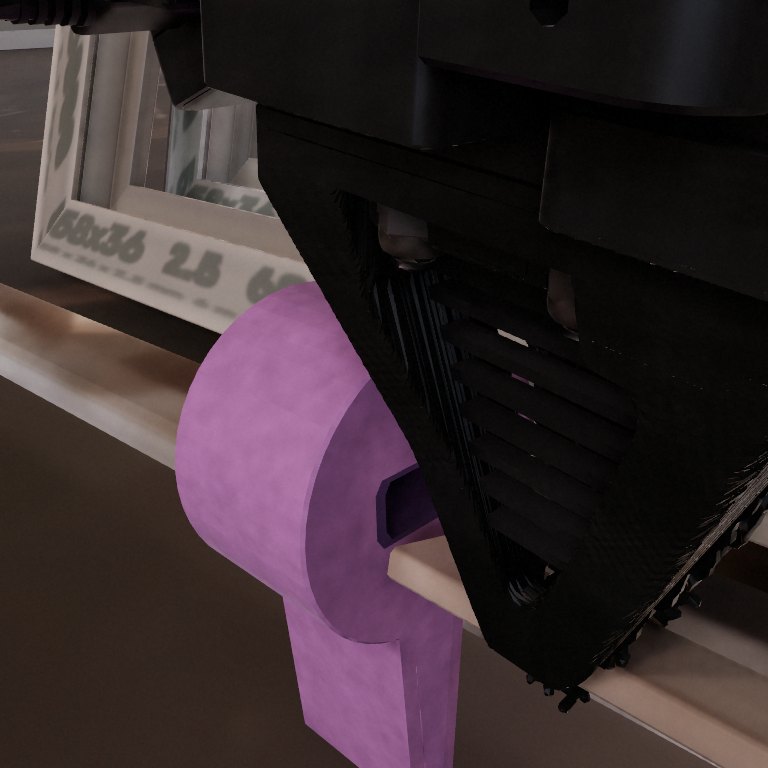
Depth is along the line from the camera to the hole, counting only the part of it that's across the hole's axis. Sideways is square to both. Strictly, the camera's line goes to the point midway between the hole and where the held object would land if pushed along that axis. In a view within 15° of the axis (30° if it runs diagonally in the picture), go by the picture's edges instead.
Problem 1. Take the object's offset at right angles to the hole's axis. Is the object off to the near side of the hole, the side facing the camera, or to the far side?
near
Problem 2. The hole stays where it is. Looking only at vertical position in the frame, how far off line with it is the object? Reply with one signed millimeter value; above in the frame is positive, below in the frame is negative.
-10.8 mm
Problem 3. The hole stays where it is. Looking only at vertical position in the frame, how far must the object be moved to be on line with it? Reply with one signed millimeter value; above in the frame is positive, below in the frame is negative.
+10.8 mm
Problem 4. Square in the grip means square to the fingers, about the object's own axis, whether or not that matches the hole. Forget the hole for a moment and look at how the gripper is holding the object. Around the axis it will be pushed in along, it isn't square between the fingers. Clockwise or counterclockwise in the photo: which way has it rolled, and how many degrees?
clockwise, 15.9 degrees
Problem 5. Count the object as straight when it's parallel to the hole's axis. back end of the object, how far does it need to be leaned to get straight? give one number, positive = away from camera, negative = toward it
+3.7°
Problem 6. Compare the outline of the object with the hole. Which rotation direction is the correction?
Counterclockwise
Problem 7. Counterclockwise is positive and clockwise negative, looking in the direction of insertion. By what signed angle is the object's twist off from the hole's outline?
-15.2°
